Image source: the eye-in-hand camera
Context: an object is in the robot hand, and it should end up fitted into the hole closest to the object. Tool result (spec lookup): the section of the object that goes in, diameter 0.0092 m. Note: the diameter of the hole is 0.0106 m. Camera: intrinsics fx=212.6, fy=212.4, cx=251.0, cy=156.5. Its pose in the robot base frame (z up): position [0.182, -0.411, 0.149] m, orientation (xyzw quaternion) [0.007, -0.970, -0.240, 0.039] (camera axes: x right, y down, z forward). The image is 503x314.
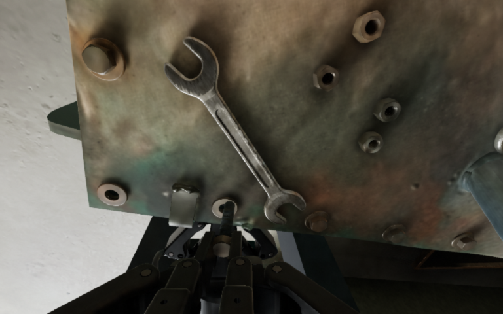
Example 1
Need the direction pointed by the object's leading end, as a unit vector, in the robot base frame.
[-0.09, 0.01, -1.00]
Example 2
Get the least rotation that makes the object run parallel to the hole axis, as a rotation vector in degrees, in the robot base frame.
[0, -5, 0]
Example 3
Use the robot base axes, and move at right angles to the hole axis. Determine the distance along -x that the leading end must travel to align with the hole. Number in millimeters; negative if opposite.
-4.5
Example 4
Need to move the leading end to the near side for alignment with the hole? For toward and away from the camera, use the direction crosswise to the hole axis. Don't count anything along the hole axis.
no
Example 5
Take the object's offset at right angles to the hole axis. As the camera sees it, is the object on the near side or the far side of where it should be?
the near side
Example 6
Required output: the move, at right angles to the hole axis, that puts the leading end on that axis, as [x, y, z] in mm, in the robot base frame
[4.5, 6.7, 0.0]
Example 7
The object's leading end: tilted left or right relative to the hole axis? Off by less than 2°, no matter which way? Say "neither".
right
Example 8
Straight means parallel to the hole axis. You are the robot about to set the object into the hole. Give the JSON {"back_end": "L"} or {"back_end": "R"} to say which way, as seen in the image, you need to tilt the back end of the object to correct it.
{"back_end": "R"}
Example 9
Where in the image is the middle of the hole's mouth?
(224, 208)
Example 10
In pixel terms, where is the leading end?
(229, 204)
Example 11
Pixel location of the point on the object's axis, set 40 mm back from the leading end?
(223, 242)
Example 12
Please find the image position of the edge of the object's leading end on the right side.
(235, 205)
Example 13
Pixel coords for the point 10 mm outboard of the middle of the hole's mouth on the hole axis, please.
(224, 216)
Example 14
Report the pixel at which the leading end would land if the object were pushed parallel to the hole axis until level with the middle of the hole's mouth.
(229, 202)
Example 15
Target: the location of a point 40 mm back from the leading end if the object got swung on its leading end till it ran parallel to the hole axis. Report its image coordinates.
(228, 242)
